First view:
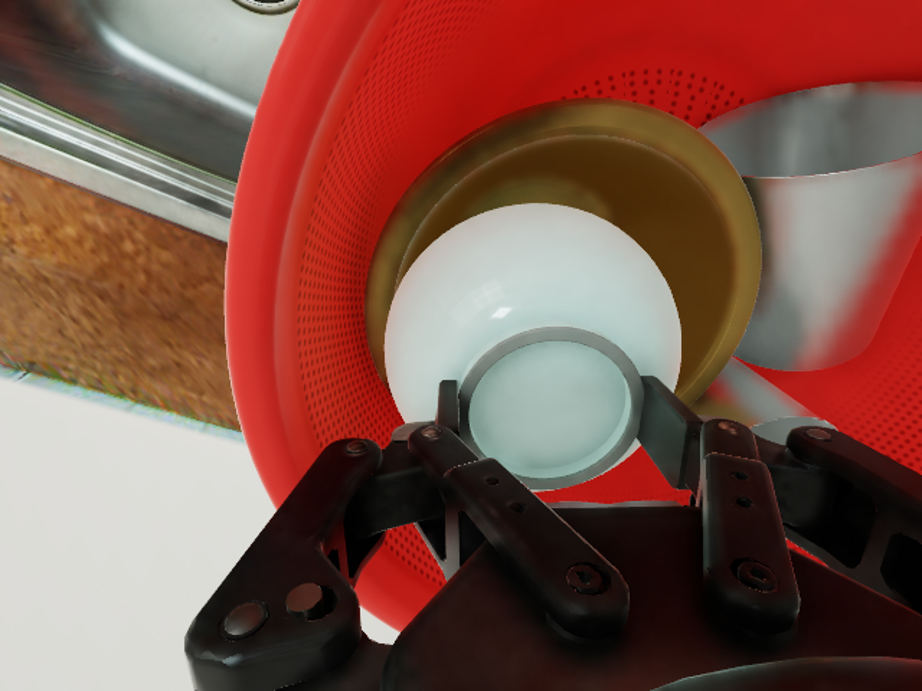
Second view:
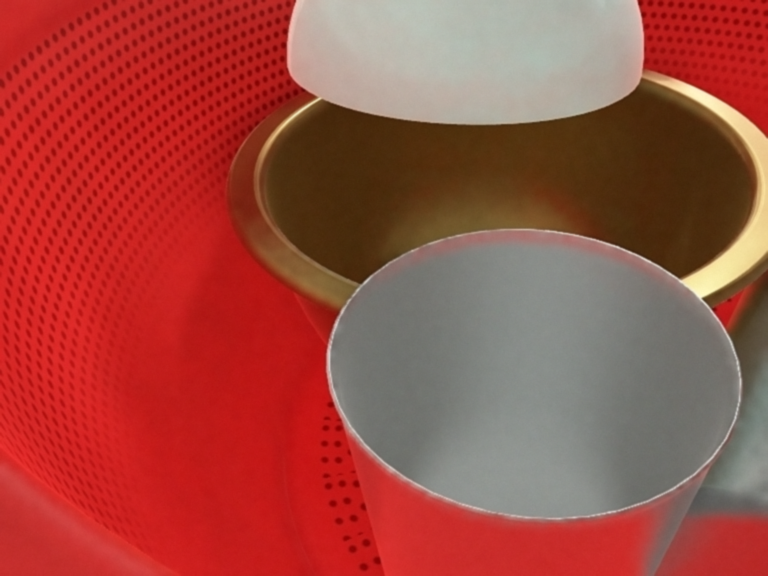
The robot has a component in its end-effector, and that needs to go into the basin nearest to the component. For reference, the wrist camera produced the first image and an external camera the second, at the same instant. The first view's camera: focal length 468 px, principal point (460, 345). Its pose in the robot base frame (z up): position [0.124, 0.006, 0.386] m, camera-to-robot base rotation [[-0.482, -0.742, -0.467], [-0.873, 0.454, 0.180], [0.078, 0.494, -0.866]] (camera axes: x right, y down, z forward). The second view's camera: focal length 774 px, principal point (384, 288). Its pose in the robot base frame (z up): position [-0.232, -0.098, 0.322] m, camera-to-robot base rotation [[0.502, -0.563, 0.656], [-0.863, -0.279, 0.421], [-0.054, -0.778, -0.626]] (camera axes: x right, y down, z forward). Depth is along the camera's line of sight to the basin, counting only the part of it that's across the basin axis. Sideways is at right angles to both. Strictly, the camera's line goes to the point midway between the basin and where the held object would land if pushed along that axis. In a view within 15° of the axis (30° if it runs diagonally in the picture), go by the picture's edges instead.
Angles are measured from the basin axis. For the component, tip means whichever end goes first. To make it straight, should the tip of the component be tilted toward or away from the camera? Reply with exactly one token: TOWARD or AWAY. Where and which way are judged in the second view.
AWAY

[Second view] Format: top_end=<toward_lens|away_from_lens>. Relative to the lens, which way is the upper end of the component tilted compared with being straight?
top_end=away_from_lens
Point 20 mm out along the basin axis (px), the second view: (500, 102)
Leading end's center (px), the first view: (526, 348)
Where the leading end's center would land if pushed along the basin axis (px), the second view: (460, 127)
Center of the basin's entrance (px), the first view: (565, 322)
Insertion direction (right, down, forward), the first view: [-0.08, -0.49, 0.87]
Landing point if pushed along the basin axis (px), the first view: (516, 322)

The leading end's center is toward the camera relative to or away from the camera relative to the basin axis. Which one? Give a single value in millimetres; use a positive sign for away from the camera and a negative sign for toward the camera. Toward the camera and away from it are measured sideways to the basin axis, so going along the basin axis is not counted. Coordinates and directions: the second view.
19.9

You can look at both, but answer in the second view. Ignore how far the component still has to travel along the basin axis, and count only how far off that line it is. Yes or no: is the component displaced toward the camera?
No
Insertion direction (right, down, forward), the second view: [0.05, 0.78, 0.63]
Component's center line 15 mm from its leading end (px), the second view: (463, 21)
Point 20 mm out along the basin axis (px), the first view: (576, 341)

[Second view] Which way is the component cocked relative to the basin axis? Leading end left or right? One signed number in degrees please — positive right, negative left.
-2.4
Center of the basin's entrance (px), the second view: (498, 153)

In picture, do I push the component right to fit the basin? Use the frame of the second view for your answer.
Yes

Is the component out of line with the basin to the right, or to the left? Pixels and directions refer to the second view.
left
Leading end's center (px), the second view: (461, 63)
